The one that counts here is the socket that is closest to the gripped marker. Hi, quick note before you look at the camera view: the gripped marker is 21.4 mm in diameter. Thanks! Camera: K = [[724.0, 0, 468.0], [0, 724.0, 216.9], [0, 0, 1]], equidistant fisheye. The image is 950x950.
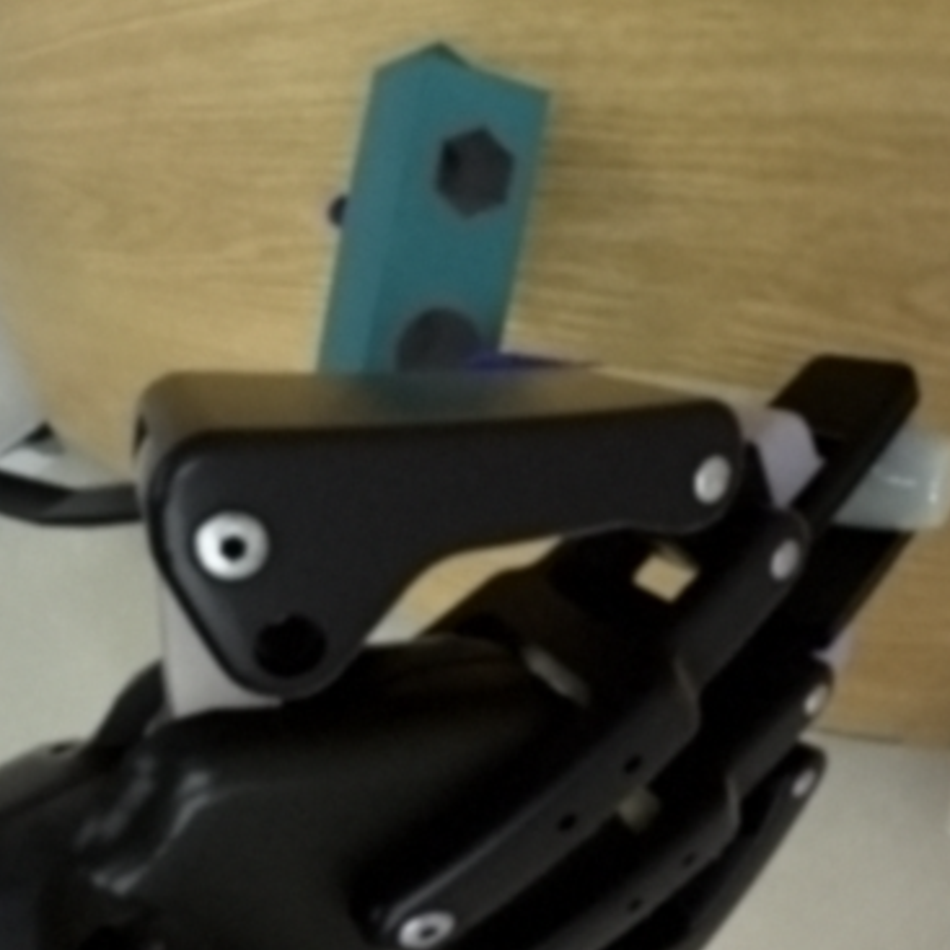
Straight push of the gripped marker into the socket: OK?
Not yet. Swing the gripped marker's tail end 7 degrees to the left and 6 degrees toward the bottom of the picture, pivoting on its leading end. Shift the gripped marker 11.7 mm to the left and 8.6 mm toward the top of the picture. Then guide it straight in.
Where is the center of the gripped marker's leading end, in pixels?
[480, 379]
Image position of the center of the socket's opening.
[439, 353]
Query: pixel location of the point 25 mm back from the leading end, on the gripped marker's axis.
[536, 394]
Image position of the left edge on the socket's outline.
[394, 358]
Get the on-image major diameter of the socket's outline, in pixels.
93
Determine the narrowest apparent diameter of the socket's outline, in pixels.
82
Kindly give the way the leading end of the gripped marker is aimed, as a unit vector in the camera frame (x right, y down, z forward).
[-0.54, 0.04, 0.84]
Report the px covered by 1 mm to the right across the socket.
3.4
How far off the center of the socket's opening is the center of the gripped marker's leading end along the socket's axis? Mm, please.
1.7 mm
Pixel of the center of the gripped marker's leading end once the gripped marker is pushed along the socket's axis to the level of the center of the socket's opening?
[478, 377]
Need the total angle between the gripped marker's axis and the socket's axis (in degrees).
9
